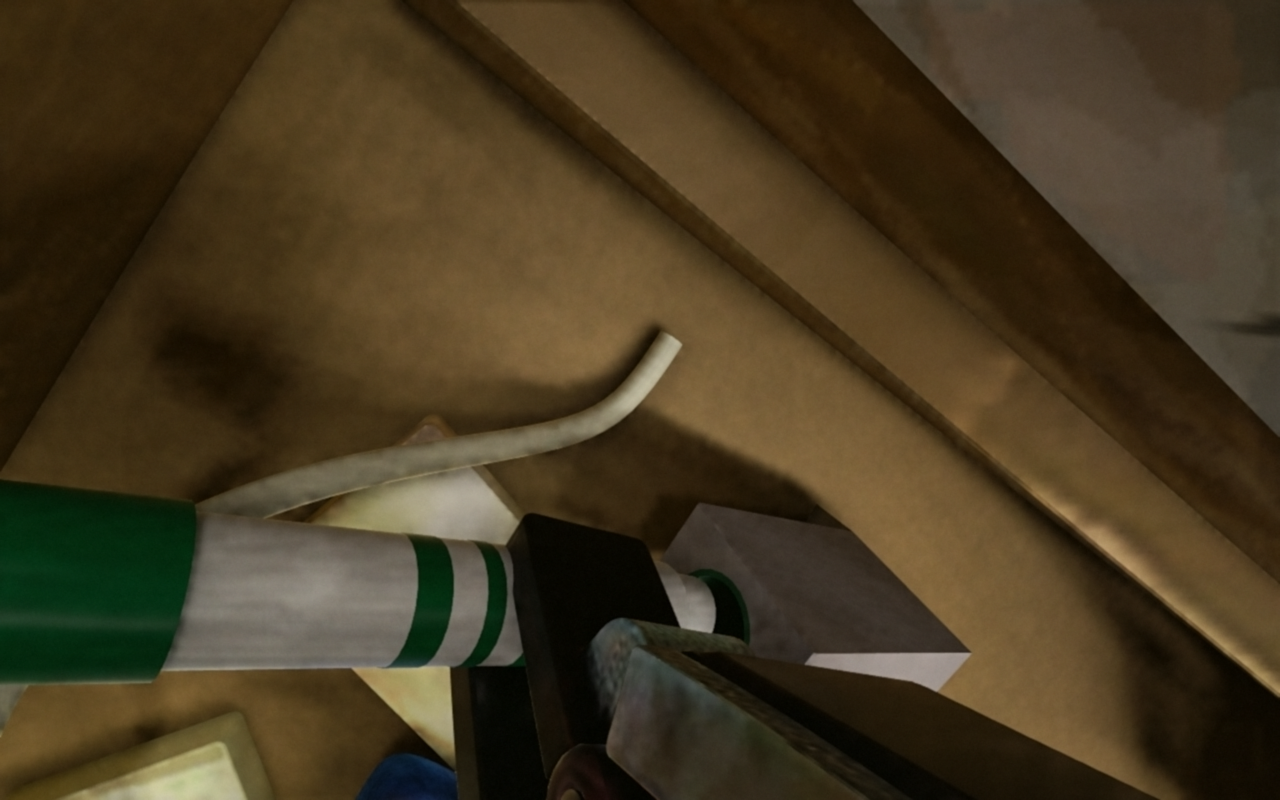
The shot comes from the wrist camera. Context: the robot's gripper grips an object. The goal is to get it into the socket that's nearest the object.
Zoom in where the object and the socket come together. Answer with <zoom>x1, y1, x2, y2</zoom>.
<zoom>390, 350, 840, 800</zoom>
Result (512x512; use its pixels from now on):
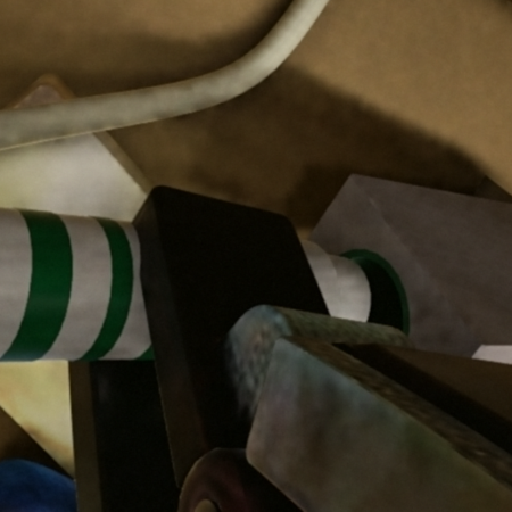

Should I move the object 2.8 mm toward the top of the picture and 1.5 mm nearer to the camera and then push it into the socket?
Not yet. That move goes the wrong way. Shift the object 2.8 mm toward the bottom of the picture and 1.5 mm nearer to the camera. Then push it straight in.

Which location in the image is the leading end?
(340, 298)

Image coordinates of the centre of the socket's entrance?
(357, 317)

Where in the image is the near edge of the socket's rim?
(403, 319)

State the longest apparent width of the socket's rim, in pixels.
124 px

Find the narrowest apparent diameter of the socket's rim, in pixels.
86 px

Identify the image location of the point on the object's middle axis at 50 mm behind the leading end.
(53, 285)

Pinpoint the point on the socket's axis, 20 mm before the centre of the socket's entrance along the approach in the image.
(262, 315)

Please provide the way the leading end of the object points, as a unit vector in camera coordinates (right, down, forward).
[0.75, 0.22, 0.63]
